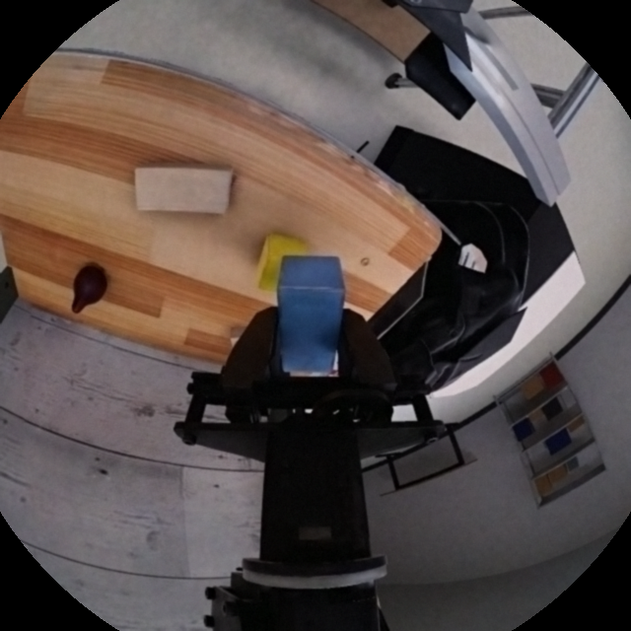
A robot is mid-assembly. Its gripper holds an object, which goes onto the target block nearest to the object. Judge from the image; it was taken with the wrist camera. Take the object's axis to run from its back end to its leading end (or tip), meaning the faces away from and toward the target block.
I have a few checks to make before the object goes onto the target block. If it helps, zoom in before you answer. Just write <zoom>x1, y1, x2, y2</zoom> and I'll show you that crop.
<zoom>200, 200, 370, 370</zoom>
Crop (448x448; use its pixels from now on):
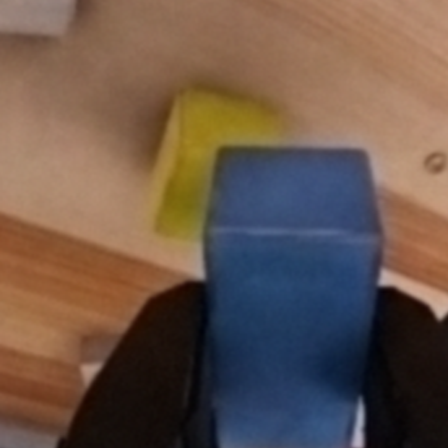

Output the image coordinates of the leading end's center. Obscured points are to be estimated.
(287, 266)

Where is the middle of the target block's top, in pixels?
(220, 202)

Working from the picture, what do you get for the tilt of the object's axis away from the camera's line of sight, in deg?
39.6°

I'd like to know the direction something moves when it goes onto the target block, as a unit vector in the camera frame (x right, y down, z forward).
[-0.16, -0.72, 0.68]

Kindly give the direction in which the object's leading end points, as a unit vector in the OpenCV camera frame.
[-0.03, -0.68, 0.73]

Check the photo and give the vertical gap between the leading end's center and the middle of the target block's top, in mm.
32.7 mm

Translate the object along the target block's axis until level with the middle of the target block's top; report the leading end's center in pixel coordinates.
(268, 179)

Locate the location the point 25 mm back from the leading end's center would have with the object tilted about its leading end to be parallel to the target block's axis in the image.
(307, 355)

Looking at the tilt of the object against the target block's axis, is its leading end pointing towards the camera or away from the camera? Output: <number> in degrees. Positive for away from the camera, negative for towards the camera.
4.4

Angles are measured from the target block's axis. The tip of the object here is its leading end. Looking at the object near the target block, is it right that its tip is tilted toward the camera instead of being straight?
No

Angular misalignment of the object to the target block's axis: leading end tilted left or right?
Right

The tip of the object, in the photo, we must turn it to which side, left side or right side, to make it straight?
left

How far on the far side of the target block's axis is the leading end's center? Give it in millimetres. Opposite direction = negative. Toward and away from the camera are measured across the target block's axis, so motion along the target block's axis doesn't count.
-4.7

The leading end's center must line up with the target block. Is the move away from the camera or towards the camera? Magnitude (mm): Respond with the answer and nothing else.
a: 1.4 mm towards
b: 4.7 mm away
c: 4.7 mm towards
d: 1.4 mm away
b

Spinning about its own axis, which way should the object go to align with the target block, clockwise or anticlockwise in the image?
It should go clockwise.

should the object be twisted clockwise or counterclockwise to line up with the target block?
clockwise
